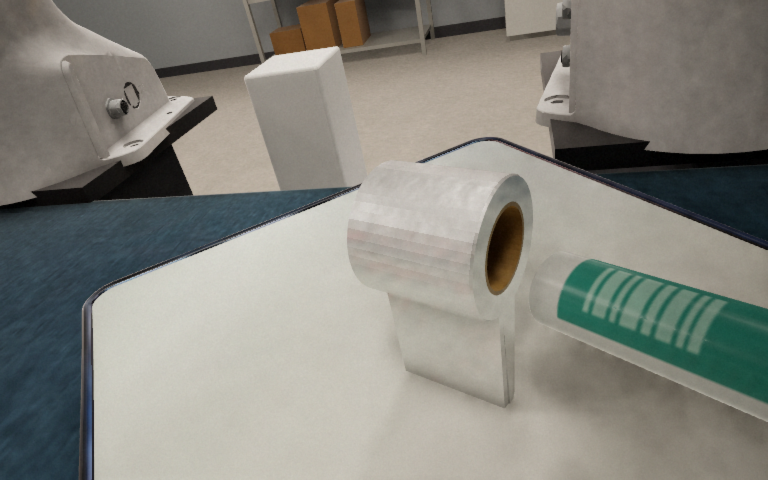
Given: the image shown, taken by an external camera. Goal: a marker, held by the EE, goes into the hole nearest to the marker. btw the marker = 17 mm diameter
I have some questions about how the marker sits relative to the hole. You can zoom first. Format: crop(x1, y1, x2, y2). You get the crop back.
crop(408, 110, 768, 470)
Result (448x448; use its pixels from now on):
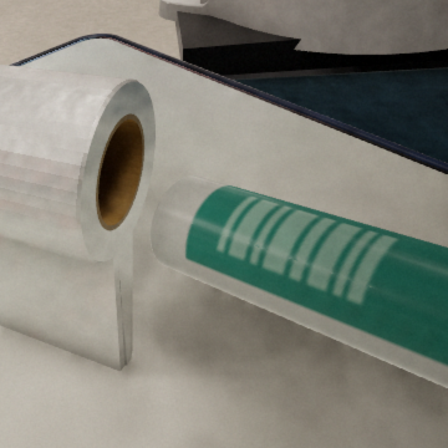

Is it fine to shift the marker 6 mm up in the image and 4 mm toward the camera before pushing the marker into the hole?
Not yet. Tilt the marker's rear end 5° up in the image and 19° away from the camera, pivoting on its leading end. Then make that move, and guide it straight in.
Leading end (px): [180, 220]
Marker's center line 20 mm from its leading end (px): [289, 259]
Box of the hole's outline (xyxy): [98, 119, 142, 225]
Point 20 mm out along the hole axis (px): [235, 195]
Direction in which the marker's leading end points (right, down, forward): [-0.57, -0.22, 0.79]

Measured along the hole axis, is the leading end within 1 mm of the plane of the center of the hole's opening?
No
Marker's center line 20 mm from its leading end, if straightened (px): [304, 249]
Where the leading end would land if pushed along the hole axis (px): [121, 207]
